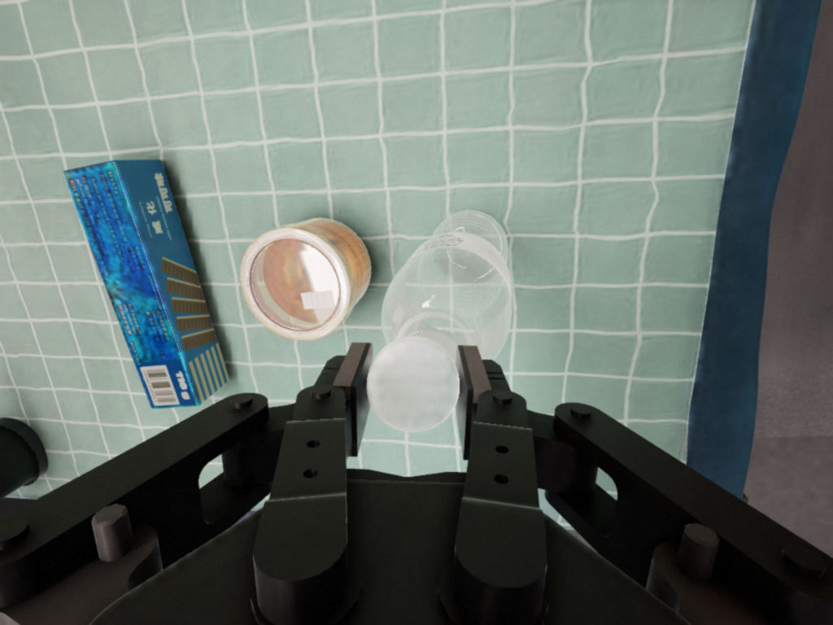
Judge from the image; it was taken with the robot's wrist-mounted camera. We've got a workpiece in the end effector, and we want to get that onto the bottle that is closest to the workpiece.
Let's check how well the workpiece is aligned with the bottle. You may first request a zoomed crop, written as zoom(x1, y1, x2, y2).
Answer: zoom(330, 300, 480, 450)
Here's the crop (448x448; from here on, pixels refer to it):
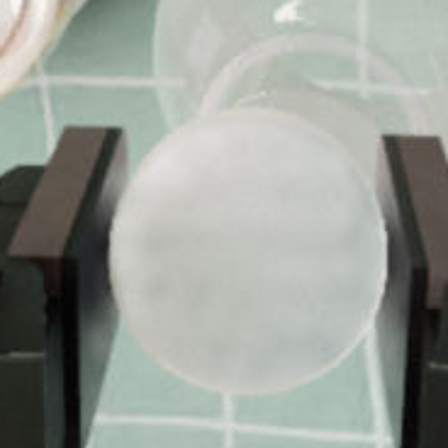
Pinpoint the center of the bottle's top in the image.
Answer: (295, 191)
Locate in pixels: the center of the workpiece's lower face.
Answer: (249, 236)
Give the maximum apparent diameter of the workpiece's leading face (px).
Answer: 263 px
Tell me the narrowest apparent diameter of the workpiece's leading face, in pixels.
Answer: 259 px
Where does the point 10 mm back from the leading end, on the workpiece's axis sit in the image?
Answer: (248, 252)
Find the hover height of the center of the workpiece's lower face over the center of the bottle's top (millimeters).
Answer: 8.0 mm
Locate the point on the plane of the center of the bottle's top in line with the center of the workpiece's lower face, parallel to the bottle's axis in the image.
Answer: (261, 205)
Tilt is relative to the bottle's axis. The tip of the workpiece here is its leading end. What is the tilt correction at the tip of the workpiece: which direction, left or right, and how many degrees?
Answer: Right, 3.7°
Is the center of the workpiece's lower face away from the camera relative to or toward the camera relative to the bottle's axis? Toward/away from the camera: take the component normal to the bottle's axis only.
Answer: Away
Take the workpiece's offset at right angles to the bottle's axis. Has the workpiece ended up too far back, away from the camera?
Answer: Yes
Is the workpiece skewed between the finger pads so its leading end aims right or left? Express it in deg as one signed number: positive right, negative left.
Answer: -0.6
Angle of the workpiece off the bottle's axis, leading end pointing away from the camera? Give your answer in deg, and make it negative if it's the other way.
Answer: 20.2
